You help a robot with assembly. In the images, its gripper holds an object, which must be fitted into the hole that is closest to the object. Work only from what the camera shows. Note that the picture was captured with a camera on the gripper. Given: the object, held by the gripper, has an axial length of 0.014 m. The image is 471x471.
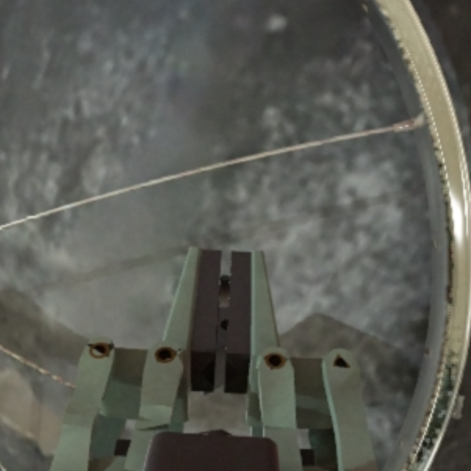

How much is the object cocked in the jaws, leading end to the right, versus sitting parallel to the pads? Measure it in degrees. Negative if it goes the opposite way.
-1

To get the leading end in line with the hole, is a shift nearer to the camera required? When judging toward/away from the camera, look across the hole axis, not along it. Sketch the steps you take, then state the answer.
Leading end at (223, 303), hole at (228, 324)
Gap along the axis ≈ 16.1 mm
Pushed straight in, it lands at (221, 331)
Its miss has a component of 6.9 px nearer to the camera
Scale that way ≈ 1.64 px/mm
Offset = 6.9 / 1.64 = 4.2 mm
So: no

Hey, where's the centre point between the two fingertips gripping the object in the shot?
(225, 275)

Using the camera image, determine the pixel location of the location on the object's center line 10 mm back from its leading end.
(224, 284)

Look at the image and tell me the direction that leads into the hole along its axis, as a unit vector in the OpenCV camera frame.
[-0.08, 0.75, 0.65]

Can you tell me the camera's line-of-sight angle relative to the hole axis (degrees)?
45

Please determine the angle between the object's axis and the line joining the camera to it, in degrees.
48

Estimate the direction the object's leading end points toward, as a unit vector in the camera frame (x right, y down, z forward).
[-0.05, 0.76, 0.65]

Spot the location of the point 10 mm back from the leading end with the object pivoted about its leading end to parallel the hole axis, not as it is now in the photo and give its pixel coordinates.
(225, 284)

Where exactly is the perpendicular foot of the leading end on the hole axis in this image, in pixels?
(231, 297)
